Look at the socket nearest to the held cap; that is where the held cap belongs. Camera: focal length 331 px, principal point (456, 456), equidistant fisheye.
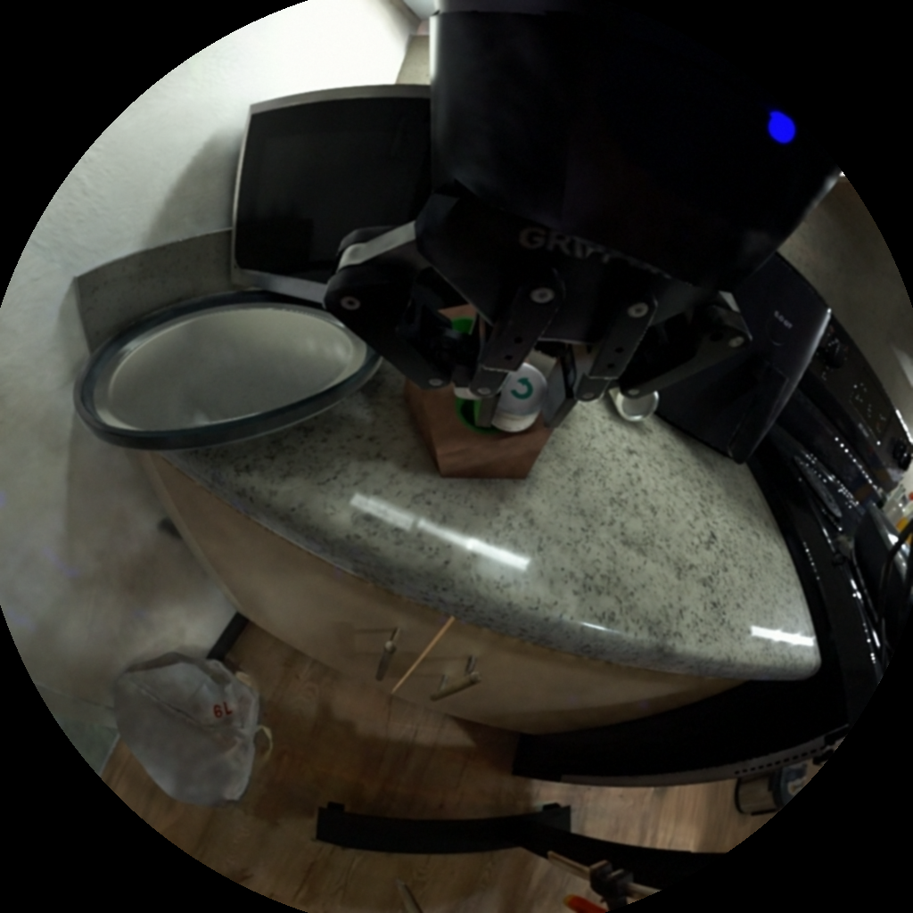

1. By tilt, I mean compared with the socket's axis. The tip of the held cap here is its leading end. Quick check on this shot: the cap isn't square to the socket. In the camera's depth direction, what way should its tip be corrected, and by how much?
Toward the camera, 5°

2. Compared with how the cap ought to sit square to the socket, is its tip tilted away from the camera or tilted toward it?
Away from the camera

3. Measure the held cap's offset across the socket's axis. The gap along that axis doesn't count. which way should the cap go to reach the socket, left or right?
left

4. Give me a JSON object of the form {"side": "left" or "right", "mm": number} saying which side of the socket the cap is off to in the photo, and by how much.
{"side": "right", "mm": 12}

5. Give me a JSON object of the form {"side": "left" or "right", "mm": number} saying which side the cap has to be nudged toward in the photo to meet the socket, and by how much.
{"side": "left", "mm": 12}

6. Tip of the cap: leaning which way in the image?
Left

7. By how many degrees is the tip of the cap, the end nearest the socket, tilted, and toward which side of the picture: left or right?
4° to the left

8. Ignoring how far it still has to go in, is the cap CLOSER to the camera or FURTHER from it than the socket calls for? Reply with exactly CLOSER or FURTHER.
CLOSER

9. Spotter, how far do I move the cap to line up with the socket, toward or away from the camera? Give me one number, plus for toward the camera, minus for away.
-2 mm
